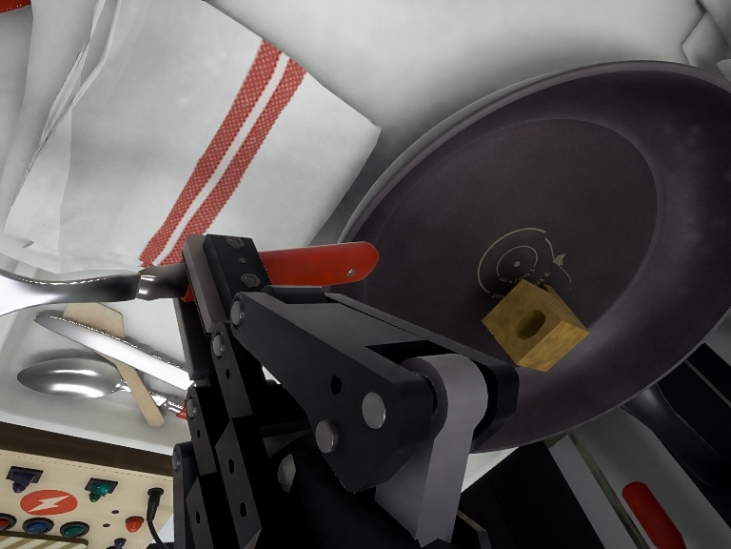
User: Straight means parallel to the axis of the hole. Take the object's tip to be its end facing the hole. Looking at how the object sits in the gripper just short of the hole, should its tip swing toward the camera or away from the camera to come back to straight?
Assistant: Its tip should swing 8° toward the camera.

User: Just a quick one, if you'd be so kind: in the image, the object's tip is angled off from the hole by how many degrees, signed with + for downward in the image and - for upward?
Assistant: -18°

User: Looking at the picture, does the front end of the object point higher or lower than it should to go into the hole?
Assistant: higher

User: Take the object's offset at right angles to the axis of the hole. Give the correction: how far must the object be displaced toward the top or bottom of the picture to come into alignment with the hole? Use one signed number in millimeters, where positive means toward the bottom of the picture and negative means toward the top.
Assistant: +2 mm

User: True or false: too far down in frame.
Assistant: False

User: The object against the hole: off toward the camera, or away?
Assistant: away

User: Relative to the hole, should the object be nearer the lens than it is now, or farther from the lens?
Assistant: Nearer

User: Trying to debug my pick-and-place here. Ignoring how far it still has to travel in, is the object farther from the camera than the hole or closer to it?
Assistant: Farther
